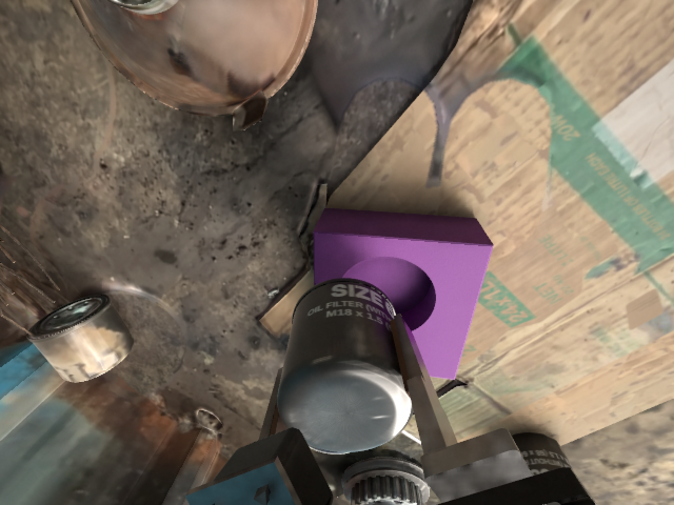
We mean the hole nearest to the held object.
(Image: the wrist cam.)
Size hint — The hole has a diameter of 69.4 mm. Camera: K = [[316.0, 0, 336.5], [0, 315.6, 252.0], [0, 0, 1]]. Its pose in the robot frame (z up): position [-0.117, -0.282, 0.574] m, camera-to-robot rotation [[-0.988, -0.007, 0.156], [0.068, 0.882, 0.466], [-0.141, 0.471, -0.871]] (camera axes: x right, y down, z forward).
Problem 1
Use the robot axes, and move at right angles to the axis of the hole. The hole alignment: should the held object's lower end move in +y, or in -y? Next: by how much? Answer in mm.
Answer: -y, 1 mm
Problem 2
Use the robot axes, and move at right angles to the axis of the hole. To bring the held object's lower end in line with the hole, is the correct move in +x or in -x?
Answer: -x
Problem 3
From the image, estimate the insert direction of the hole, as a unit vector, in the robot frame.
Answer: [0.00, 0.00, -1.00]
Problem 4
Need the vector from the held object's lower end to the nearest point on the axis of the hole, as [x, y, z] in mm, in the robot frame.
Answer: [-26.6, -0.6, 0.0]
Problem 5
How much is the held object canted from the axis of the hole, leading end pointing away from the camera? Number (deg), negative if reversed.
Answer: 3
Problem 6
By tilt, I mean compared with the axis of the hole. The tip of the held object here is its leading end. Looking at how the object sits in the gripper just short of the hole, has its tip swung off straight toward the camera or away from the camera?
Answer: Its tip has swung 3° away from the camera.
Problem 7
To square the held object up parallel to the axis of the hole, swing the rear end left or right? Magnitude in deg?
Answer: left, 8°
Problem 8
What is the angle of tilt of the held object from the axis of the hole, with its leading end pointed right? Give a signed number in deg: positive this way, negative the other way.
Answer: -8
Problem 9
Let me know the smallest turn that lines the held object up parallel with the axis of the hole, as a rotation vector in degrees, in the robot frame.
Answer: [-2, 8, 0]
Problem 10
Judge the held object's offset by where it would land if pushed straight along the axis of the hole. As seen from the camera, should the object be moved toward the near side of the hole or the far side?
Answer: near
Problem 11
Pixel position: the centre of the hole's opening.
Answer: (385,299)
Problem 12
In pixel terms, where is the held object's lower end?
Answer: (344,320)
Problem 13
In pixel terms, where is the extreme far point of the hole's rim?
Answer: (380,335)
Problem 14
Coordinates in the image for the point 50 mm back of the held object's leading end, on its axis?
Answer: (345,381)
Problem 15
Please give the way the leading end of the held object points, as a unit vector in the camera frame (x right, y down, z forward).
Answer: [0.01, -0.43, 0.90]
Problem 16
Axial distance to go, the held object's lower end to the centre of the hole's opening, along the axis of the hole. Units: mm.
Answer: 24 mm
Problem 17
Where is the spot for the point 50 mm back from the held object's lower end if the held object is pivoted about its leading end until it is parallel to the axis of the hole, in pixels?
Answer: (332,384)
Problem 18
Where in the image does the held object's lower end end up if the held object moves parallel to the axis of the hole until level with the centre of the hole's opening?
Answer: (348,298)
